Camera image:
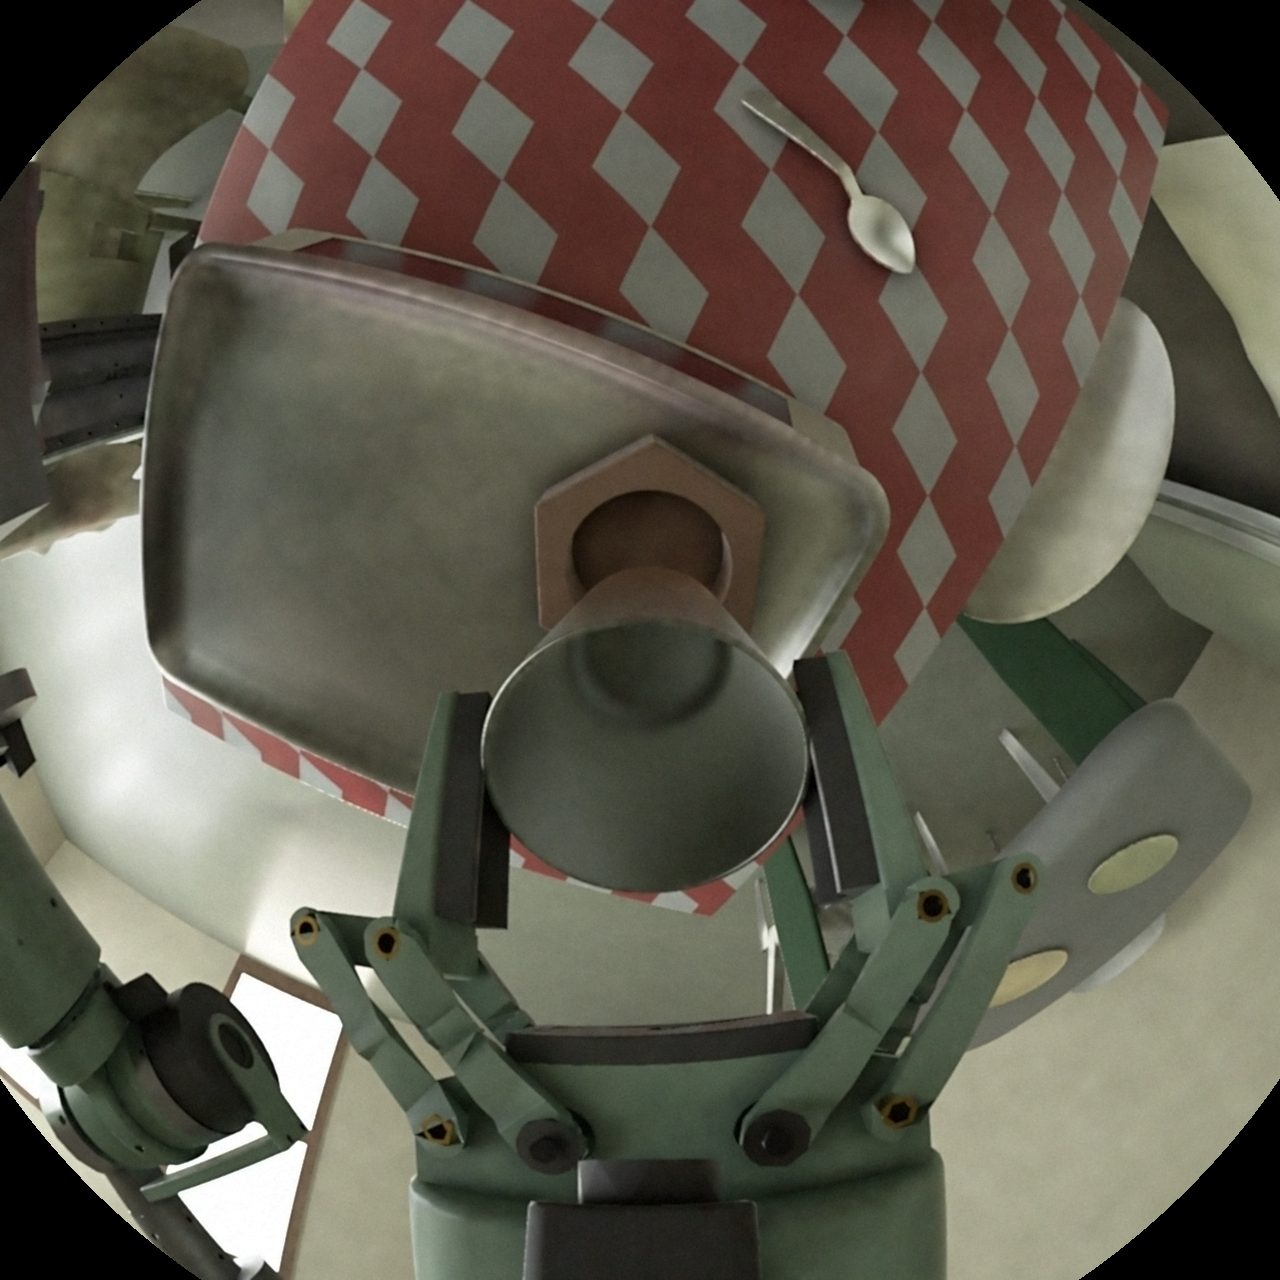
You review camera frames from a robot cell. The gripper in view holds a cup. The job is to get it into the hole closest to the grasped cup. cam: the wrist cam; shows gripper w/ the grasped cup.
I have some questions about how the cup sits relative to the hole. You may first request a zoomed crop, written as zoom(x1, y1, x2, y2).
zoom(340, 320, 940, 920)
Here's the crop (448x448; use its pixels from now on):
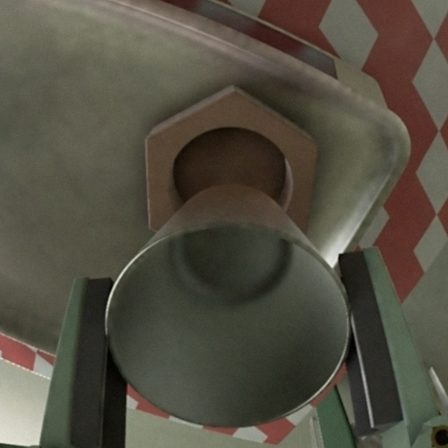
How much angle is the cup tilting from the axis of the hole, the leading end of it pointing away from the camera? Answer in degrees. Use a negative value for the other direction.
+9
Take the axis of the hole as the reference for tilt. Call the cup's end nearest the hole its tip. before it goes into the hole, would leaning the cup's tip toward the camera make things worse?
no
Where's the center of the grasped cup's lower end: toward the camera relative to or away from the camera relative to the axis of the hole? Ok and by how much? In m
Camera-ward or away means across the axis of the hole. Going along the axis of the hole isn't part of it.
Away, 0.017 m
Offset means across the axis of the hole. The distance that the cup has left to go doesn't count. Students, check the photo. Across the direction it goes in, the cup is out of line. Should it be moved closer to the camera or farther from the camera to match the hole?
Closer
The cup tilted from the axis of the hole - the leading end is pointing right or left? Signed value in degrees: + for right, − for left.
+1
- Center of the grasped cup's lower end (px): (231,244)
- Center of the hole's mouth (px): (230,188)
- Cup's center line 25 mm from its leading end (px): (230,267)
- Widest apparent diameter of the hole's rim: 124 px
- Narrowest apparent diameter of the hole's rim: 115 px
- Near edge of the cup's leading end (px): (229,183)
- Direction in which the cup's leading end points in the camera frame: [0.03, -0.34, 0.94]
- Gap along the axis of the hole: 0.025 m
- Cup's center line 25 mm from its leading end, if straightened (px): (232,276)
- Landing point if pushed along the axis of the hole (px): (230,219)
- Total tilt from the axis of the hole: 9°
